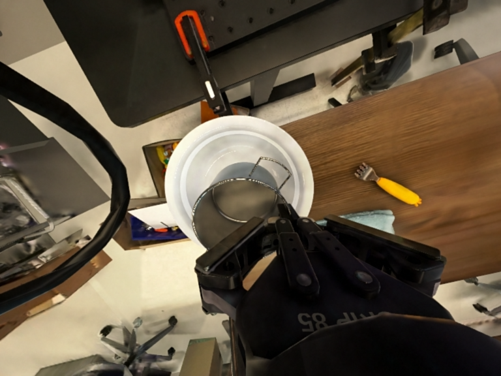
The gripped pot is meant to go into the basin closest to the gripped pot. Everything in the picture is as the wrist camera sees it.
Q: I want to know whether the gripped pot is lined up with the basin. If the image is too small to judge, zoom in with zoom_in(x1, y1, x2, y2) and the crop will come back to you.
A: zoom_in(120, 0, 420, 300)
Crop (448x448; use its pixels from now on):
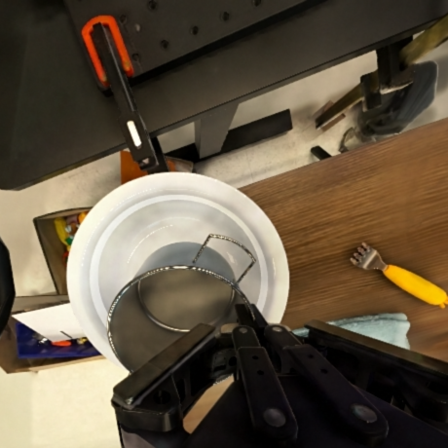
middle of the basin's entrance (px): (177, 290)
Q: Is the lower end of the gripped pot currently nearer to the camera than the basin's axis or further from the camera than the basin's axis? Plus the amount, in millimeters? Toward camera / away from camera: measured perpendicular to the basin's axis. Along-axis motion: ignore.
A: nearer, 5 mm
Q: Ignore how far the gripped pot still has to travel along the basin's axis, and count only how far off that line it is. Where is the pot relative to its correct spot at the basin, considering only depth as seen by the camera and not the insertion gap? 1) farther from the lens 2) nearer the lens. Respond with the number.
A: 2
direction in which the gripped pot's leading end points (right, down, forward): [0.01, -0.40, 0.92]
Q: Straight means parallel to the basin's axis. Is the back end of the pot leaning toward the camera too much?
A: No
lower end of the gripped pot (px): (186, 290)
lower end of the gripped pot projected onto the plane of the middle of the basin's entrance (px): (186, 286)
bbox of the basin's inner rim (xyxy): [73, 178, 281, 375]
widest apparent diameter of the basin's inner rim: 208 px
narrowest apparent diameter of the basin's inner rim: 196 px
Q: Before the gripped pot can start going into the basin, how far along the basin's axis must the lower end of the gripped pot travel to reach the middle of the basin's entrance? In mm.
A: Can't tell exactly from this far: roughly 0 to 14 mm. A closer look would settle it.
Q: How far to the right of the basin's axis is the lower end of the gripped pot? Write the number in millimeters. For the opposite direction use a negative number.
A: +8
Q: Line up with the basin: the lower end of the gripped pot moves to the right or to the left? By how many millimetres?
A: left, 8 mm
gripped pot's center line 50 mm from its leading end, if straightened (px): (183, 315)
